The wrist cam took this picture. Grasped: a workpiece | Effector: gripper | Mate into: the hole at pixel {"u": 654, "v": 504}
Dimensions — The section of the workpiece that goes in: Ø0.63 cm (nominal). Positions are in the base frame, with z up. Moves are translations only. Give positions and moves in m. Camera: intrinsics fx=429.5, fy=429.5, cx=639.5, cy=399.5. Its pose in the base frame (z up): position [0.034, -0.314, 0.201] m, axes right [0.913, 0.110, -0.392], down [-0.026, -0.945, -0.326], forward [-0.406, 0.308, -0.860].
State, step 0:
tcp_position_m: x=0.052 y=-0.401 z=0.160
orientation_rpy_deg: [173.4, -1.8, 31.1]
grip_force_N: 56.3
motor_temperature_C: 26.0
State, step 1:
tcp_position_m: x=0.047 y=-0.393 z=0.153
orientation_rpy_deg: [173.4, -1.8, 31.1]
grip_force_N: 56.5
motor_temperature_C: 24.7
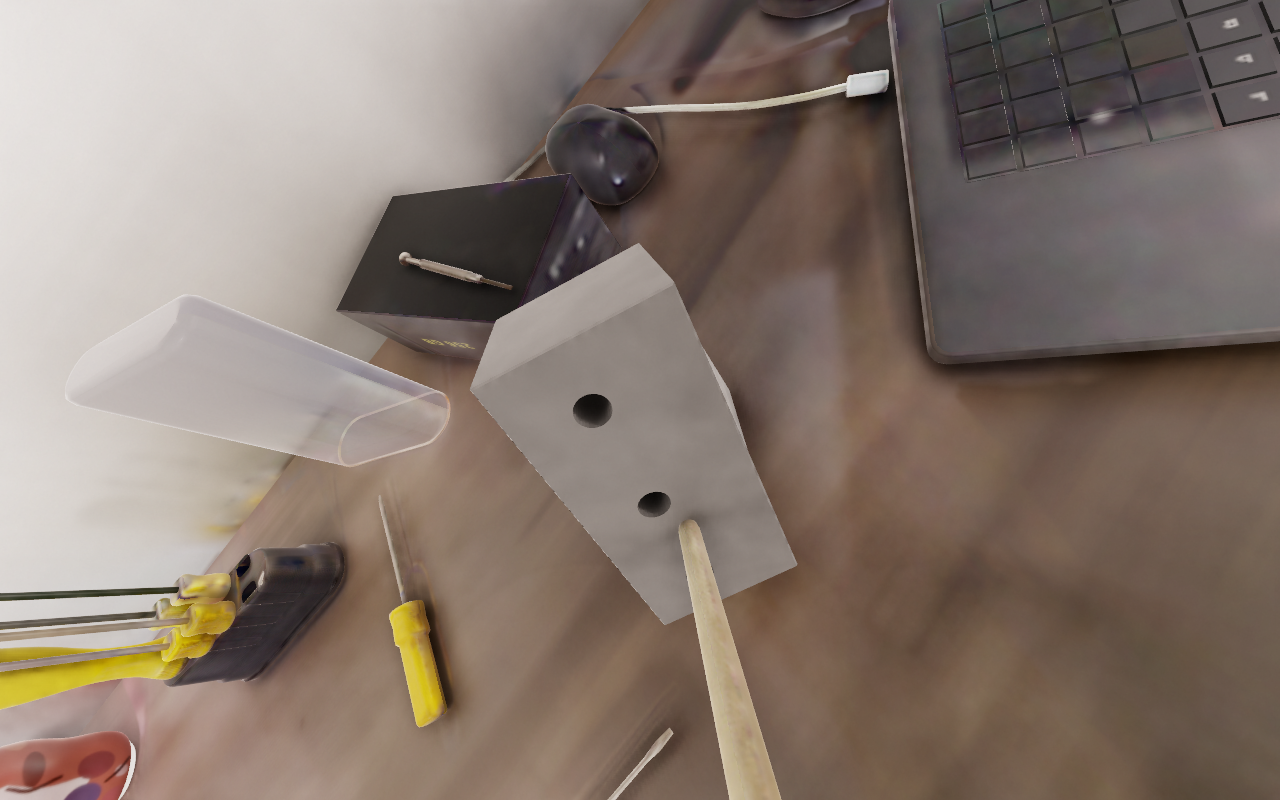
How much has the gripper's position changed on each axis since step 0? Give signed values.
x=-0.005 y=0.008 z=-0.007
